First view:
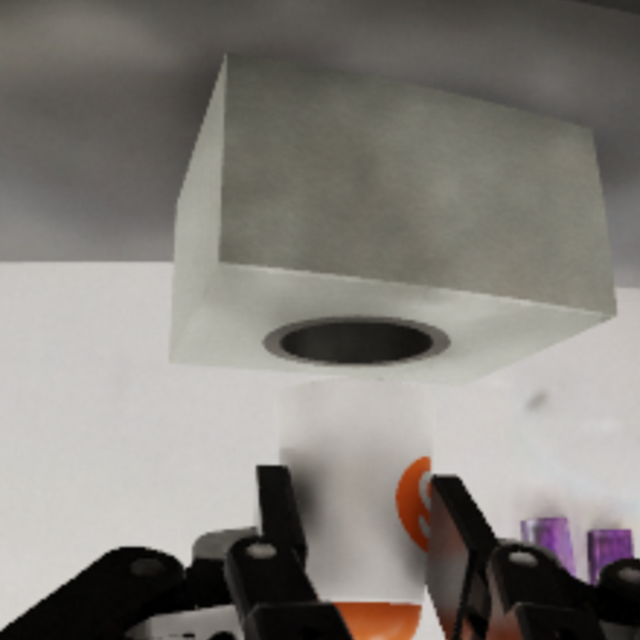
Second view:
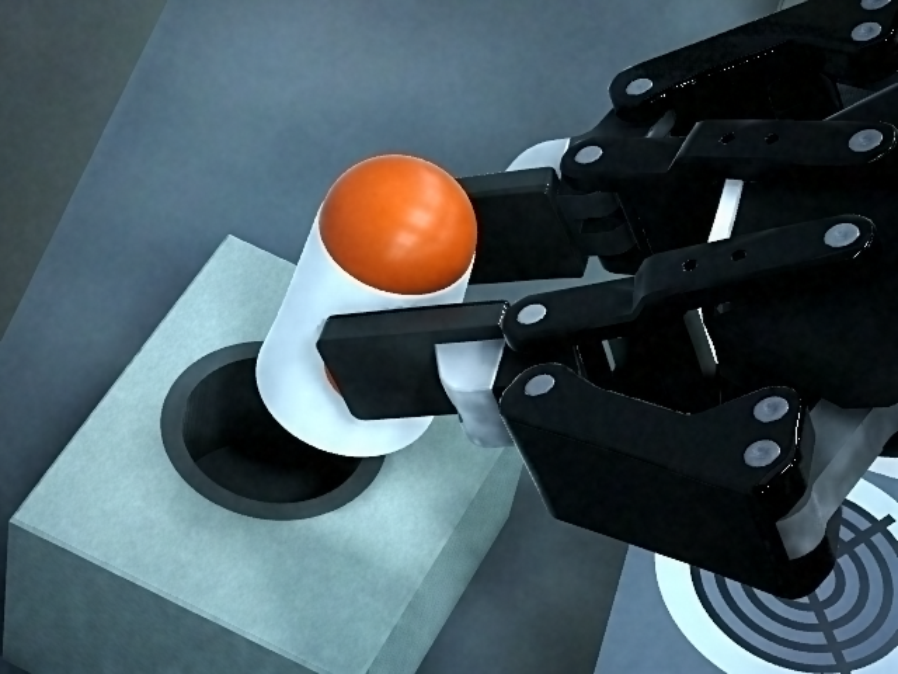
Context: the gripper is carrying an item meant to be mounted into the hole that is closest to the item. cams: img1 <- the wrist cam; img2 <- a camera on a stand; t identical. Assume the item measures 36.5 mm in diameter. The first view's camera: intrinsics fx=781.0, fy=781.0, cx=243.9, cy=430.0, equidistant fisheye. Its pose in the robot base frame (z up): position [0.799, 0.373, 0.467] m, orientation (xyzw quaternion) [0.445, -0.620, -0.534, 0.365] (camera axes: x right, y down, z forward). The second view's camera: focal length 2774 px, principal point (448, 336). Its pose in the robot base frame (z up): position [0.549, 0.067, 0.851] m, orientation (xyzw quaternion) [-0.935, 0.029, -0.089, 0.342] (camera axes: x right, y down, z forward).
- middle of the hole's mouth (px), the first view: (356, 344)
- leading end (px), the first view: (355, 403)
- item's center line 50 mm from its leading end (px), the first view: (351, 630)
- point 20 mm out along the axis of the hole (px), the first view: (357, 425)
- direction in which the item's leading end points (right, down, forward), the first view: [0.04, -0.97, 0.25]
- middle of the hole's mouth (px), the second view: (274, 428)
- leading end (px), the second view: (347, 382)
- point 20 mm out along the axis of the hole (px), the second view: (284, 365)
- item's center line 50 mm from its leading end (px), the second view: (403, 213)
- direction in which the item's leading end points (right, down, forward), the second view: [-0.23, 0.63, 0.74]
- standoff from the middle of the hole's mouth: 17 mm
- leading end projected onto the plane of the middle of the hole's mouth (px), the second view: (337, 437)
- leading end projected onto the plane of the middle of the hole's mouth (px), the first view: (354, 329)
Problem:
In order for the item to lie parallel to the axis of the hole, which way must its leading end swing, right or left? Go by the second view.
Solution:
right
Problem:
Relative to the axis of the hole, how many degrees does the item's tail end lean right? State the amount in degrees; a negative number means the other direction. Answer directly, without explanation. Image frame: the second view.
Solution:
+5
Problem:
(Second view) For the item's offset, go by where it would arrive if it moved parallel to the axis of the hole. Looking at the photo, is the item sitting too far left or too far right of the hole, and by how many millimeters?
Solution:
Too far right, 13 mm
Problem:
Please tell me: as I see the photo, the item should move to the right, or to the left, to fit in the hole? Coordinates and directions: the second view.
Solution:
To the left
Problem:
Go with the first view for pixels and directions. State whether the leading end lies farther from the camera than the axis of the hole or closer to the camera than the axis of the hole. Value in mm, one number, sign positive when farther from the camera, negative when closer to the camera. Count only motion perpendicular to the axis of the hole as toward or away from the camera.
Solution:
-13
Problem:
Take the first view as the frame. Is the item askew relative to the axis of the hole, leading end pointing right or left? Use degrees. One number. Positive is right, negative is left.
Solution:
0
